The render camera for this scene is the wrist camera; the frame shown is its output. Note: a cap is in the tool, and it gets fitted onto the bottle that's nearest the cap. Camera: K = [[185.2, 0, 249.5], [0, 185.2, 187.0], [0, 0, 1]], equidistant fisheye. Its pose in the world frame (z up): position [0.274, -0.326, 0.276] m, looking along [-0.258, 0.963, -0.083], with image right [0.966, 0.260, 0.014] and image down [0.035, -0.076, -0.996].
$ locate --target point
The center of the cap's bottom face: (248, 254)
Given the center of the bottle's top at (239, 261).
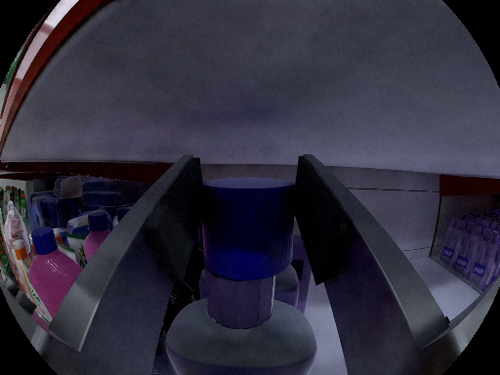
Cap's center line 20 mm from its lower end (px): (248, 212)
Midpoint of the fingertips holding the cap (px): (248, 181)
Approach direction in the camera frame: [-0.01, 1.00, 0.08]
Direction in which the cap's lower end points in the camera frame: [0.00, 0.99, 0.15]
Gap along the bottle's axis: 3.2 mm
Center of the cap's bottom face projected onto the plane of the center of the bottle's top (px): (248, 261)
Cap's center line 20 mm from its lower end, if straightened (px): (248, 212)
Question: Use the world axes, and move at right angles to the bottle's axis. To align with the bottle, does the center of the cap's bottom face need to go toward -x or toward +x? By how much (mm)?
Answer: 3.5 mm -x
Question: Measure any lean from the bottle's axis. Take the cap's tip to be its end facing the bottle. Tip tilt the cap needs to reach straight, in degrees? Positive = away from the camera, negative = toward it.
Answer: -3.6°
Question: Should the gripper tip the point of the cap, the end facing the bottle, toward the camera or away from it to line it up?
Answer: Toward the camera
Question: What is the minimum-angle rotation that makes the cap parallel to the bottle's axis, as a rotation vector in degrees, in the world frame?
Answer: [-4, 0, 0]
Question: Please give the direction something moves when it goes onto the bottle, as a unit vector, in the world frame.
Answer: [0.00, 0.00, -1.00]
